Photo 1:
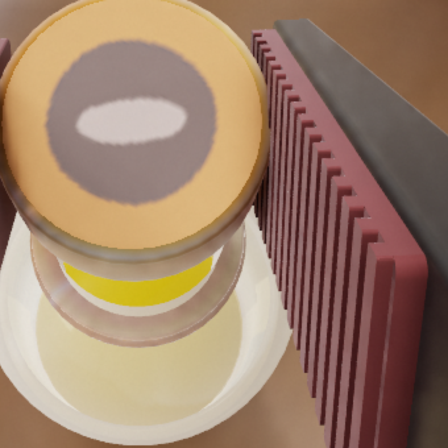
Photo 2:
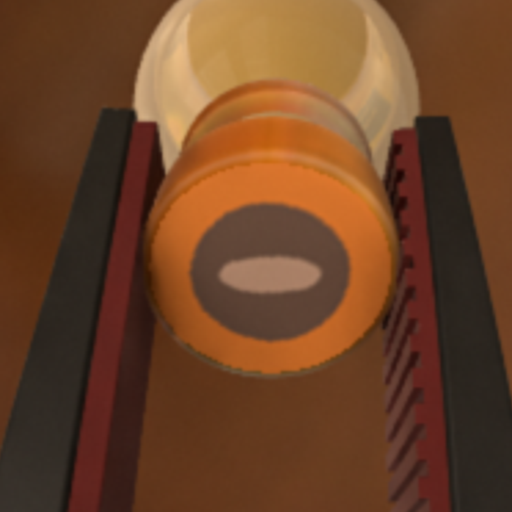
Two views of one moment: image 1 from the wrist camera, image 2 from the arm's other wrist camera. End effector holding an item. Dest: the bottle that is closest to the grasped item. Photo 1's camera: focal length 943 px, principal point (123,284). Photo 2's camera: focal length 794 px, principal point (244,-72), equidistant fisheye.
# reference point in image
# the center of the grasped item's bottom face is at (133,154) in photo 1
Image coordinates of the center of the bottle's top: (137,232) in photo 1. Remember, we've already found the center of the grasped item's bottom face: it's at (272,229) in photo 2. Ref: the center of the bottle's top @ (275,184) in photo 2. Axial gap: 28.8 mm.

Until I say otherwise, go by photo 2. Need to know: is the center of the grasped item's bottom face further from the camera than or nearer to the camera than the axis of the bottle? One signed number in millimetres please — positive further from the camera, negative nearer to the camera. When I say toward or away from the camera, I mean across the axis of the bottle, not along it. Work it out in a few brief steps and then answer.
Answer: Leading end at (272,229), bottle at (275,184)
Gap along the axis ≈ 28.8 mm
Pushed straight on, it lands at (273,161)
Its miss has a component of 23.2 px nearer to the camera
Scale that way ≈ 5.45 px/mm
Offset = 23.2 / 5.45 = 4.3 mm
So: -4.3
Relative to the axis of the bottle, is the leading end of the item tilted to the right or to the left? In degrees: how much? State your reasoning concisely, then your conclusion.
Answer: Leading end at (272,229)
10 mm back along its center line: (270,261)
If it were straight, that would be at (271,260)
The difference has a component of 0.9 px to the left
At about 8.08 px/mm, that's 0.9 / 8.08 = 0.1 mm
Its rear end leans asin(0.1 / 10) = 1° that way, so its leading end points to the right
So: right, 1°
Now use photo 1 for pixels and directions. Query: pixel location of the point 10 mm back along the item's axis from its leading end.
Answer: (132,130)
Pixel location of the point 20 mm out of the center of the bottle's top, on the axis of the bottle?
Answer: (137,203)
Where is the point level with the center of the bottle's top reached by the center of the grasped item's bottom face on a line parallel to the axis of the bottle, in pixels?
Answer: (134,206)
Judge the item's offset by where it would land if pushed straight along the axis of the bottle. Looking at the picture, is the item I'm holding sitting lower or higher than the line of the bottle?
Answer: higher
